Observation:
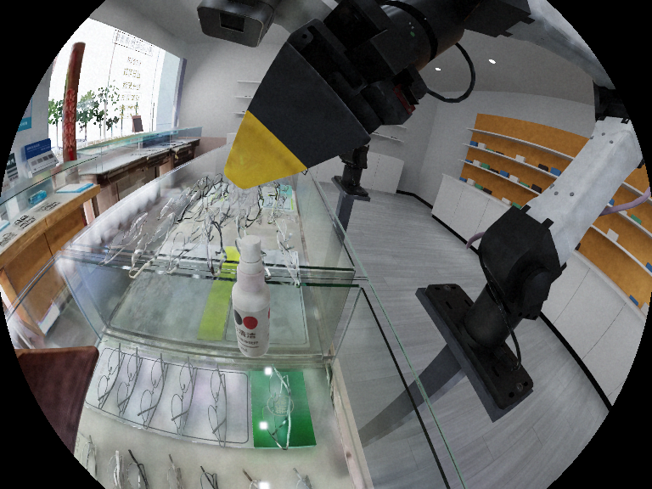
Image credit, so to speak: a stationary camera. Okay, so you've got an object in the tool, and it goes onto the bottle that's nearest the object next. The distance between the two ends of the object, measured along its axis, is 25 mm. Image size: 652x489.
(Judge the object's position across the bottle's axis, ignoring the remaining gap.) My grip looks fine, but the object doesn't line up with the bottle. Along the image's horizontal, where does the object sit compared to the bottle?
To the left of it.
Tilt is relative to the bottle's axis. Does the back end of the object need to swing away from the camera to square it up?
No
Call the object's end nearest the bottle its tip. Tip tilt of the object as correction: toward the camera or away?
As correction, the tip should be tilted 6° away from the camera.
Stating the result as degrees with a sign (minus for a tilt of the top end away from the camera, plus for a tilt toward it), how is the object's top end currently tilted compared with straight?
-6°
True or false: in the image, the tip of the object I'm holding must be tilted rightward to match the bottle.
False
